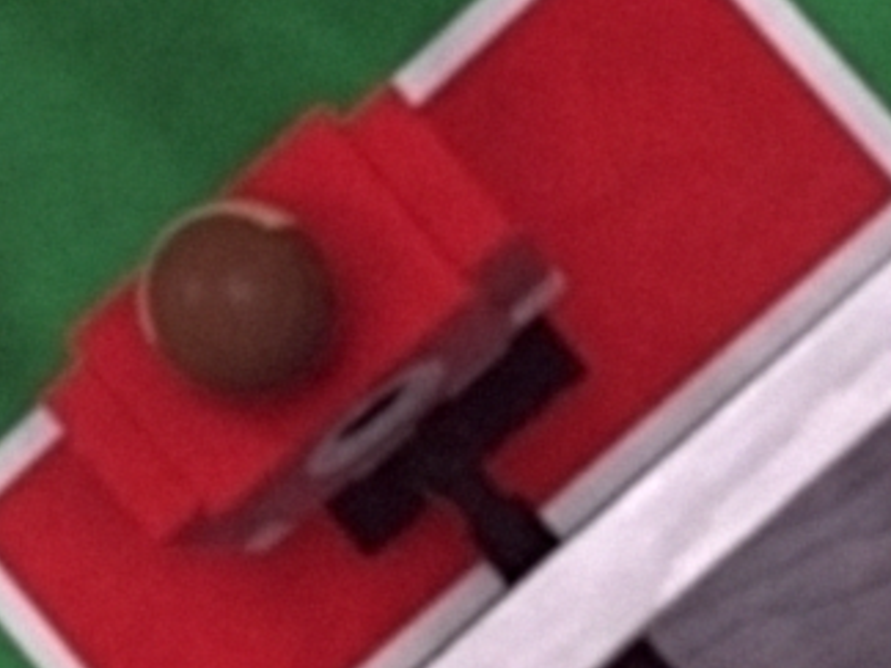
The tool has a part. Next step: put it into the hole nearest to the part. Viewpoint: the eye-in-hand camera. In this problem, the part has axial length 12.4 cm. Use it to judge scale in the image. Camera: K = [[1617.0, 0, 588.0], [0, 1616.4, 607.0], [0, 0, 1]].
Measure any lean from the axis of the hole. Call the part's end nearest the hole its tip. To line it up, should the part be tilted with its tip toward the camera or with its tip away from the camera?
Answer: Tilt it 4° with its tip toward the camera.
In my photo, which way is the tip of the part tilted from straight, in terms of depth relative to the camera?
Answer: Away from the camera
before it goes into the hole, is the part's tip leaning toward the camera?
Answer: no
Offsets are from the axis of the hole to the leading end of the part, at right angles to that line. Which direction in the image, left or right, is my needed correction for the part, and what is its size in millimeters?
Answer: Left, 1.8 mm
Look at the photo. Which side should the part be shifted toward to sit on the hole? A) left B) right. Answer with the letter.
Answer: A
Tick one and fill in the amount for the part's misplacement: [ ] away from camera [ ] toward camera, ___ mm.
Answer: Away from camera, 2.3 mm
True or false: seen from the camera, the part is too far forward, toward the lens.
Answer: False
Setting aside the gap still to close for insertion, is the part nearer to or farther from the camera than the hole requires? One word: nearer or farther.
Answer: farther
